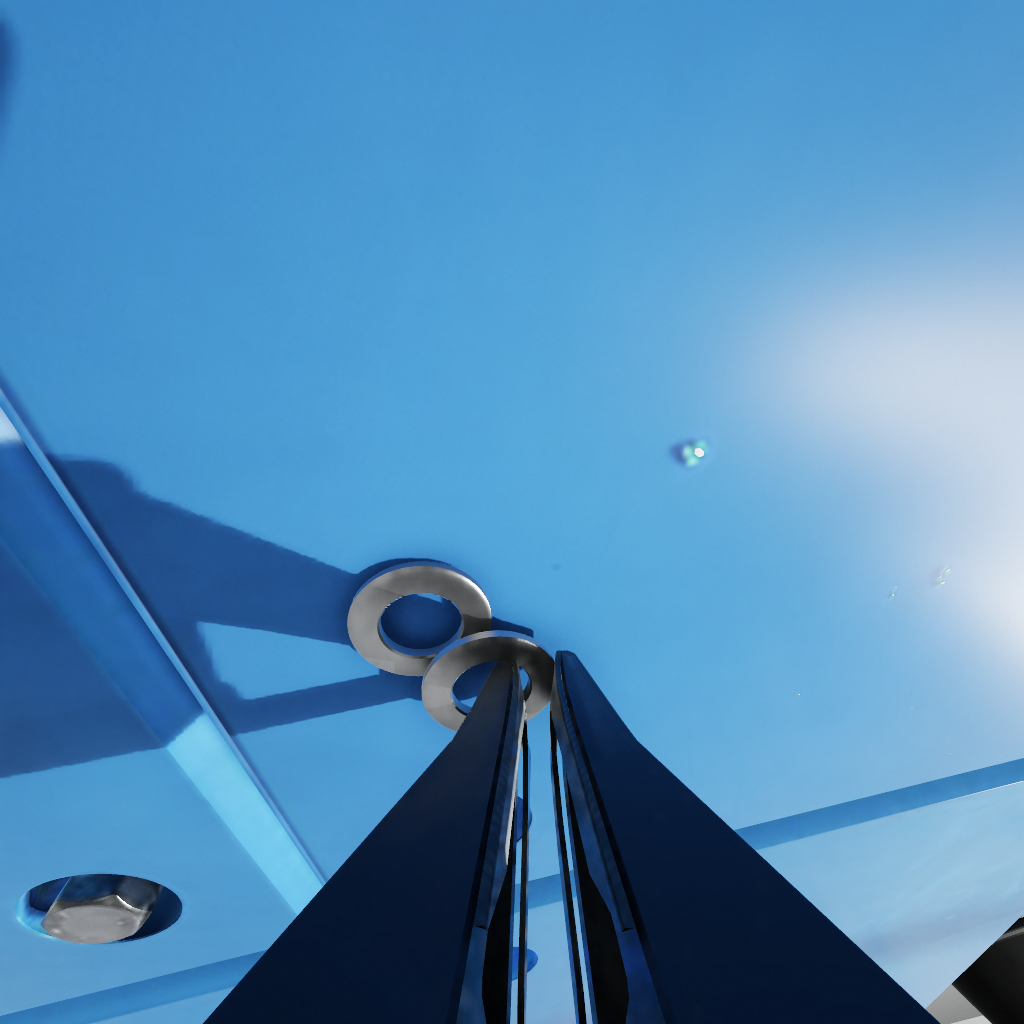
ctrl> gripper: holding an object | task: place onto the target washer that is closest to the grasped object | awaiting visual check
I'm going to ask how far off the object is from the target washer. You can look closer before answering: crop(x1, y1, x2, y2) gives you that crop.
crop(190, 430, 660, 900)
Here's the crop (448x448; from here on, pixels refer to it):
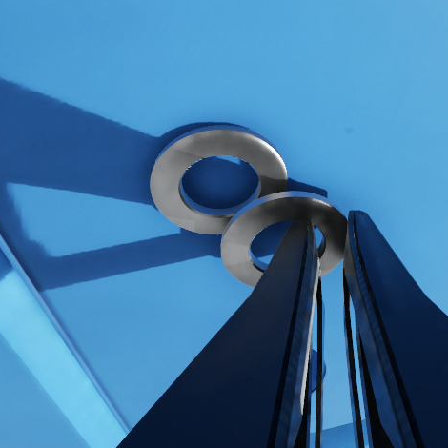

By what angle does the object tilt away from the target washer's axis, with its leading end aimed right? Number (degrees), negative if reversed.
-0.3
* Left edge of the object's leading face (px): (221, 246)

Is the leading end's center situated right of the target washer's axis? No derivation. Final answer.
Yes
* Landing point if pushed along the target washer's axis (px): (284, 227)
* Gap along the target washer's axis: 3.6 mm
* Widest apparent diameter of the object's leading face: 129 px
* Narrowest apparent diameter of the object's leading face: 90 px
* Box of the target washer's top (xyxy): [148, 131, 287, 237]
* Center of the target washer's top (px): (220, 188)
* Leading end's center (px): (286, 239)
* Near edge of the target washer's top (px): (214, 131)

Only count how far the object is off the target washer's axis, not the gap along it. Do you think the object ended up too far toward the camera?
No

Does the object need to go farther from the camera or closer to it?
Closer to the camera, by 14.1 mm.
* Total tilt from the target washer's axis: 0.3 deg
